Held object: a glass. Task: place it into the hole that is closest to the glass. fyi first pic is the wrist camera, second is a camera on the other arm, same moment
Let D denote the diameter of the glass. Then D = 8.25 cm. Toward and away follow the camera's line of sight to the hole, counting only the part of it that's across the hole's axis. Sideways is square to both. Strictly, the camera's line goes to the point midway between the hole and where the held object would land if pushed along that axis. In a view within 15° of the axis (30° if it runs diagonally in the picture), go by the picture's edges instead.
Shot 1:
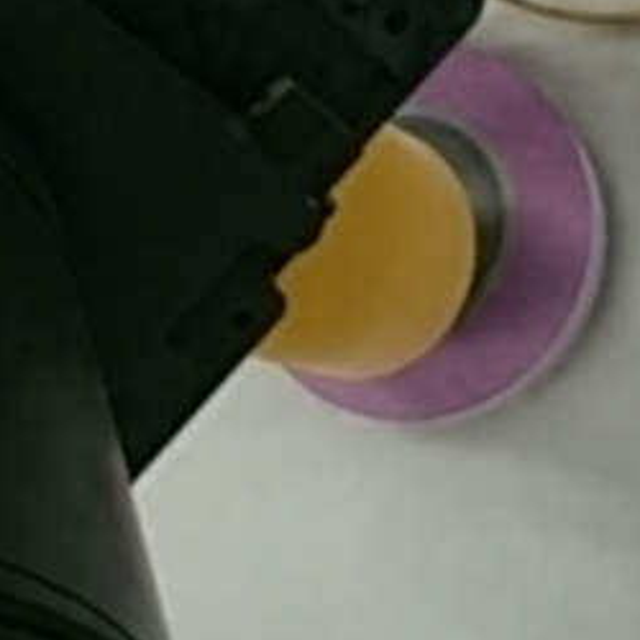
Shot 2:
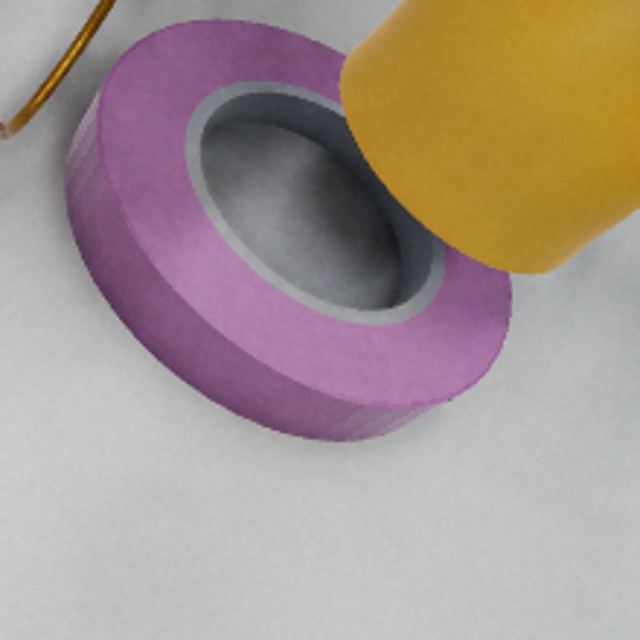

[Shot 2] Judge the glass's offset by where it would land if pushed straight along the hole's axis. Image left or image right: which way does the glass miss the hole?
Image right
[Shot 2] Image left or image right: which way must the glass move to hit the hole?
Image left
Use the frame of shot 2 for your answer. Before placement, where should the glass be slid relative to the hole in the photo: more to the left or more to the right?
It should be slid more to the left.
